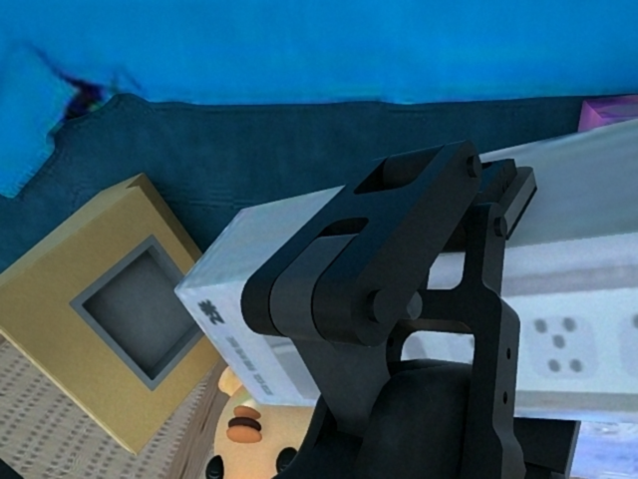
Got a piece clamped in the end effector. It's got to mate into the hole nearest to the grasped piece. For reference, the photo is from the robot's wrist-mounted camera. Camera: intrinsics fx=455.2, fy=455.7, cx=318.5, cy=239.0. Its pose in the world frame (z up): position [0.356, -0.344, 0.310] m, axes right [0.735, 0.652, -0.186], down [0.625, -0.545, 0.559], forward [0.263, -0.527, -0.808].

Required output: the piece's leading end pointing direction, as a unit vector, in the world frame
[-0.41, -0.90, -0.17]
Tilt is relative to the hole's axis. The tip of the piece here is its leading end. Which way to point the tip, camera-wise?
Away from the camera.
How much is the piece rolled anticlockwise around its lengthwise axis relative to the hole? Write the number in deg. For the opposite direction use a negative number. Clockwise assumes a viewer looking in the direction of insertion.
0
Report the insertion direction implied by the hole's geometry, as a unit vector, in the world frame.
[-0.34, -0.85, -0.41]
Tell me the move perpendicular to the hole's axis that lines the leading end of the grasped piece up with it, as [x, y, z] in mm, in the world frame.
[22.6, -8.3, -1.3]
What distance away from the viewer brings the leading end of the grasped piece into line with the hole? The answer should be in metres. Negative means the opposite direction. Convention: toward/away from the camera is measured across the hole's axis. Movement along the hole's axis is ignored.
0.0200
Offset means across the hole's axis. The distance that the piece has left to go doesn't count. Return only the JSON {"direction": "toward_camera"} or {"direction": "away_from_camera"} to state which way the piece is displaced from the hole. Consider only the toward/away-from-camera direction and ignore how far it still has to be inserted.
{"direction": "toward_camera"}
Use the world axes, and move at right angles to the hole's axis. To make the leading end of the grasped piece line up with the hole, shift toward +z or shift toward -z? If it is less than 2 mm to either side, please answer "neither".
neither
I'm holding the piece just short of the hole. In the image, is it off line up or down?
up
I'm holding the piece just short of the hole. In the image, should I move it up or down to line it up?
down
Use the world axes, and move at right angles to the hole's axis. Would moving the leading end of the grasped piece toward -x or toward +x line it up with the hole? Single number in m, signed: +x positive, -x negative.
0.0226
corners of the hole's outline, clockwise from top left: (80, 304), (152, 244), (209, 319), (151, 381)
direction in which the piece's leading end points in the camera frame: [-0.85, 0.14, 0.51]
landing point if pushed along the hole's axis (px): (130, 290)
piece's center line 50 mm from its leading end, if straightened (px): (318, 313)
